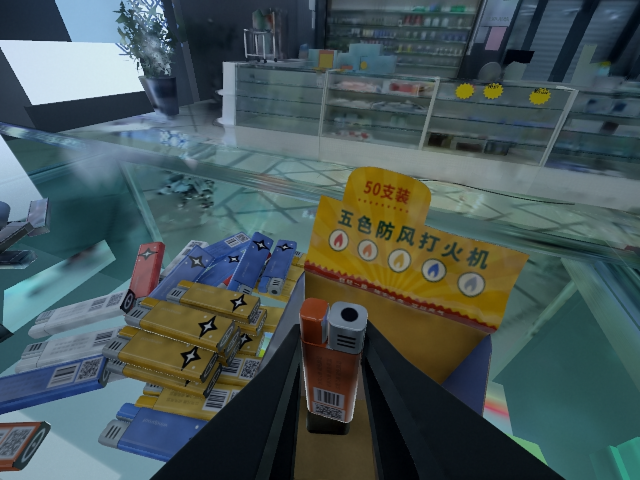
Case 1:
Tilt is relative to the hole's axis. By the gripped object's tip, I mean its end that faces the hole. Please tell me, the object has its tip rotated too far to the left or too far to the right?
Too far to the right.
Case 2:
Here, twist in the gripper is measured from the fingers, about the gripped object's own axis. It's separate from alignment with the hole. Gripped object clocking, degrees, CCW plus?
-15.2°
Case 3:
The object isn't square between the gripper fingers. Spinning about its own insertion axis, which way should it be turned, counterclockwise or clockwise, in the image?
counterclockwise
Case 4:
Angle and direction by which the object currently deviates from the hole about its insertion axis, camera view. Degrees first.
12.7° clockwise
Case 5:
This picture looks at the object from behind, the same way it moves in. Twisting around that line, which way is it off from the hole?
Clockwise.
